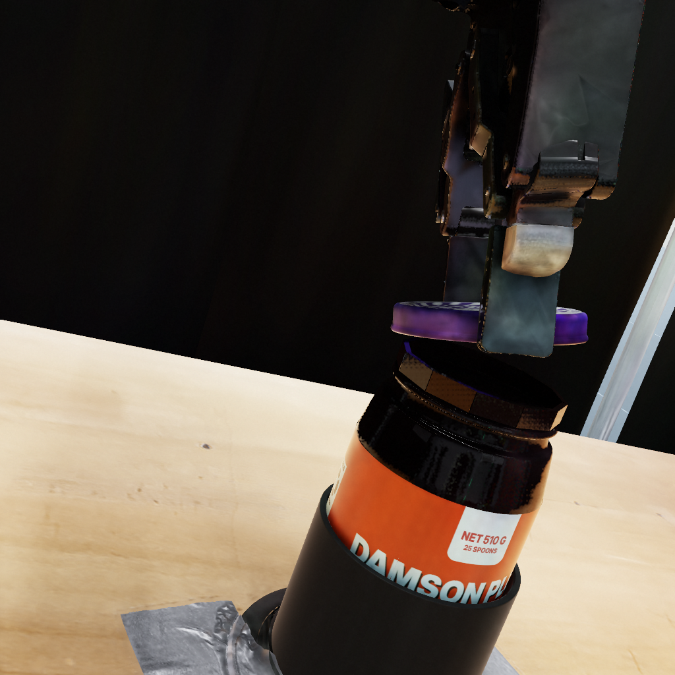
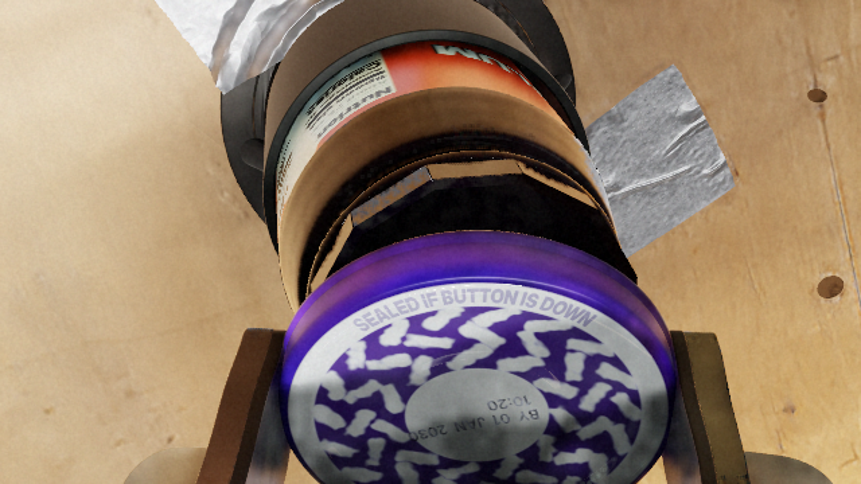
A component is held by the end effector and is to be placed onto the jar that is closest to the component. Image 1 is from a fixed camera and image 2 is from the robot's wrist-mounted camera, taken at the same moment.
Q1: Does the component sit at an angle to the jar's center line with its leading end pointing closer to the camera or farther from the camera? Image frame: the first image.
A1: Closer
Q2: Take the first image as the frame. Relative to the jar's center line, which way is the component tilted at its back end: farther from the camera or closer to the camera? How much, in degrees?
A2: Farther, 5°
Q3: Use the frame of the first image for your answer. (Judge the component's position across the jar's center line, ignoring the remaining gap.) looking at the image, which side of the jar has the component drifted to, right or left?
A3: left
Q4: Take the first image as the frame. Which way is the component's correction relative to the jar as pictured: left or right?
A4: Right
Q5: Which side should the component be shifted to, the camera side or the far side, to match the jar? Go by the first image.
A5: The camera side, 2 mm.
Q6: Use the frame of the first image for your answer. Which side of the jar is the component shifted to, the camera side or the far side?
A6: The far side, 2 mm.
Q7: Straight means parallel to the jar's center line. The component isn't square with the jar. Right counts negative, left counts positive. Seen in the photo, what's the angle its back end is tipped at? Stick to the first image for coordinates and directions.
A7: 18°
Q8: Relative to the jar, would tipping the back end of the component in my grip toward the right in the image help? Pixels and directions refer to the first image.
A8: Yes
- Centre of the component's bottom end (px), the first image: (486,334)
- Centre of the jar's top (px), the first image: (483,370)
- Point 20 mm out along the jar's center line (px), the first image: (505,318)
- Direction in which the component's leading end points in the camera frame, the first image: [-0.04, 0.99, 0.10]
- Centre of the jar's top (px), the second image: (478,328)
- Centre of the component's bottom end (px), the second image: (476,380)
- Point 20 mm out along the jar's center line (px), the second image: (499,386)
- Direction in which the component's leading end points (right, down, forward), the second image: [0.02, -0.64, 0.77]
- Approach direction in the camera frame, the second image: [-0.14, -0.40, 0.91]
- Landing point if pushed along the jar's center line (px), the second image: (464,345)
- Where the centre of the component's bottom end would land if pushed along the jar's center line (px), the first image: (473,365)
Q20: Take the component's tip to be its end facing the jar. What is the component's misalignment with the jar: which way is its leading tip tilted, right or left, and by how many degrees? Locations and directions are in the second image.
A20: Right, 14 degrees
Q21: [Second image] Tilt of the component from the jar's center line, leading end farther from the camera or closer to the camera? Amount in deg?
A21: Closer, 13°
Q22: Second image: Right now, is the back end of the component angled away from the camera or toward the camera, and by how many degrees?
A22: Away from the camera, 13 degrees
